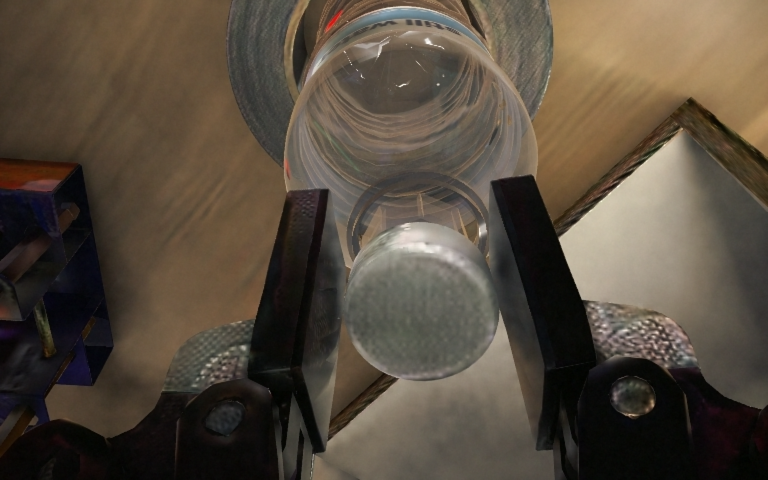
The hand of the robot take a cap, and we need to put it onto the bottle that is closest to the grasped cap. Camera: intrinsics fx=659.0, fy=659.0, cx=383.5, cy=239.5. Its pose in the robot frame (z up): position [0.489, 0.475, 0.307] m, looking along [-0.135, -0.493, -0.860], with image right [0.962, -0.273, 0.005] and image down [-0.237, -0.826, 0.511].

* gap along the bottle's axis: 9 mm

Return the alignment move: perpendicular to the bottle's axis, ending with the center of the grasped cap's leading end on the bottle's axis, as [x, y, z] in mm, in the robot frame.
[-0.1, 0.2, 0.0]

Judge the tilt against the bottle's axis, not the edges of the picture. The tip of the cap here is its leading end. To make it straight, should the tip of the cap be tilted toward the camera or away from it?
The tip should be tilted 6° toward the camera.

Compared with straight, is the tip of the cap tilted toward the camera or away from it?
The tip is tilted 6° away from the camera.
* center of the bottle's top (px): (417, 261)
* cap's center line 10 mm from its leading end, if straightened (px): (423, 324)

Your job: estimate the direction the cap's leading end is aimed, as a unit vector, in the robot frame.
[-0.01, -0.11, -0.99]

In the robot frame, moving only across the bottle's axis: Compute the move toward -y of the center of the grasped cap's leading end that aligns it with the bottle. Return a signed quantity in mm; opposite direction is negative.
0
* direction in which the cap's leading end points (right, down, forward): [0.01, -0.42, 0.91]

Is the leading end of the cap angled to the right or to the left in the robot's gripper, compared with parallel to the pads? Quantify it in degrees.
1° left

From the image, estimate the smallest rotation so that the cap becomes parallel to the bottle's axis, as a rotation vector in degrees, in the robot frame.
[6, -1, 0]
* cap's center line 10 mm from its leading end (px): (422, 319)
